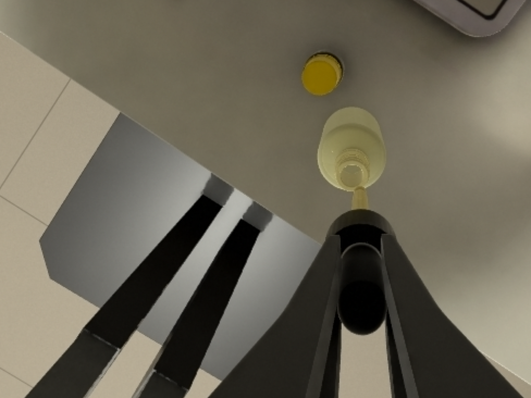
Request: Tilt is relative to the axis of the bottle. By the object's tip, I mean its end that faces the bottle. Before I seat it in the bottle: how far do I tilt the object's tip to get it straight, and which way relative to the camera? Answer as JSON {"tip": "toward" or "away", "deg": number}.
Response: {"tip": "toward", "deg": 9}

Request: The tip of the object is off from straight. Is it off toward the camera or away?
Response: away

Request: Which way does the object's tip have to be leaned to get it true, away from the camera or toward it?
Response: Toward

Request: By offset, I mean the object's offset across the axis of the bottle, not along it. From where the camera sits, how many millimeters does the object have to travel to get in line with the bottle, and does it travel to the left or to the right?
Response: 4 mm, to the left

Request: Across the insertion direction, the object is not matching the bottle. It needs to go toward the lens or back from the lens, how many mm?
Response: Toward the lens, 4 mm.

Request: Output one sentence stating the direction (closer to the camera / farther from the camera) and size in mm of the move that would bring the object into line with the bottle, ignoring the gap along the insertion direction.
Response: Move it 4 mm closer to the camera.

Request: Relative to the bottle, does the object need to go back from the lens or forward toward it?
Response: Forward toward the lens, 4 mm.
